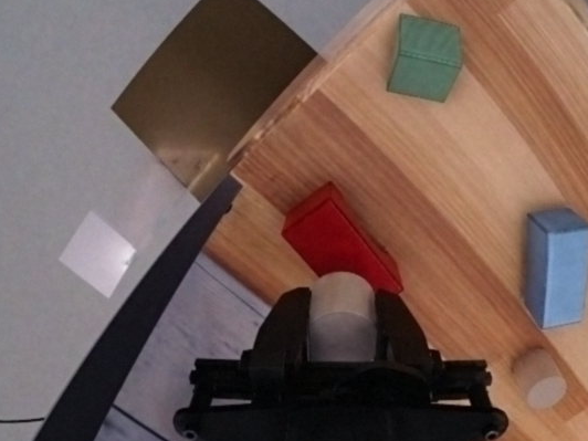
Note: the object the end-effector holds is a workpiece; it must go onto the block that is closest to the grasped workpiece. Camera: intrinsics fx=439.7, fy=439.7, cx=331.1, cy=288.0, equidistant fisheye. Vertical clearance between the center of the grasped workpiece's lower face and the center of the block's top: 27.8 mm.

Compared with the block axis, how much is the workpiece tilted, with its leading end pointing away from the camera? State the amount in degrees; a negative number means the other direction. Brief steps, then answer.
Leading end at (341, 300)
20 mm back along its center line: (341, 328)
If it were straight, that would be at (341, 328)
The difference has a component of 0.6 px away from the camera
At about 2.14 px/mm, that's 0.6 / 2.14 = 0.3 mm
Its tail end leans asin(0.3 / 20) = 1° that way, so its leading end points toward the camera
Answer: -1
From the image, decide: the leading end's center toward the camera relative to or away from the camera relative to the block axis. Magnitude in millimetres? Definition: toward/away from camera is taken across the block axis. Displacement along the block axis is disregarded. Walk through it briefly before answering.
Leading end at (341, 300), block at (344, 263)
Gap along the axis ≈ 27.8 mm
Pushed straight on, it lands at (340, 270)
Its miss has a component of 6.4 px away from the camera
Scale that way ≈ 1.88 px/mm
Offset = 6.4 / 1.88 = 3.4 mm
Answer: 3.4 mm away
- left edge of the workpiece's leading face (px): (307, 301)
